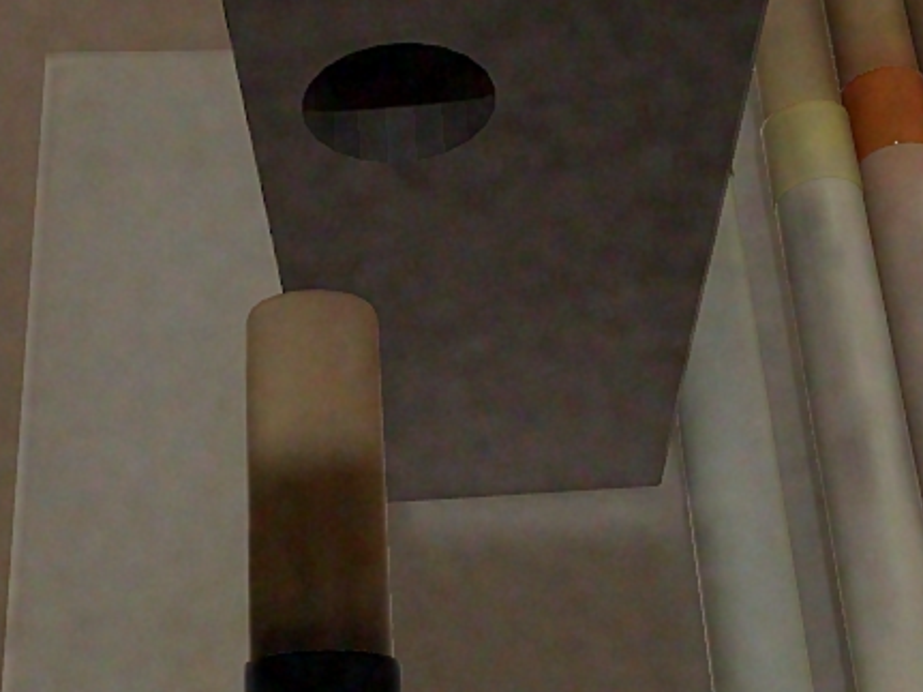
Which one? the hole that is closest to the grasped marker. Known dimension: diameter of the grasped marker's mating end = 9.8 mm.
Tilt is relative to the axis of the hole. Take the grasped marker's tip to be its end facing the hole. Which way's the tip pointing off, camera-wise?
Toward the camera.

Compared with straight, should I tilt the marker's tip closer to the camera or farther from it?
Farther from the camera.

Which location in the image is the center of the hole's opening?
(398, 105)

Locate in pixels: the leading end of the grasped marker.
(311, 311)

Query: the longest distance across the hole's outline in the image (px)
195 px

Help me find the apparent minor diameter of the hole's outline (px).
118 px

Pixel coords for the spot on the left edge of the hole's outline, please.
(301, 111)

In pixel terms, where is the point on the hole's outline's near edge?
(398, 42)

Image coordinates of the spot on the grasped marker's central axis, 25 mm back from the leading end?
(321, 645)

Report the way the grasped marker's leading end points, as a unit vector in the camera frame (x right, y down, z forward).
[-0.02, -0.95, 0.31]

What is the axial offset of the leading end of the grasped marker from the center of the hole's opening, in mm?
18 mm

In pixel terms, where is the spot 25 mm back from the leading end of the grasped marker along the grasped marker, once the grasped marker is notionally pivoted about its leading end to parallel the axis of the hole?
(321, 633)

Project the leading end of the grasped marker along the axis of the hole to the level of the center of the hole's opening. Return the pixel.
(304, 107)
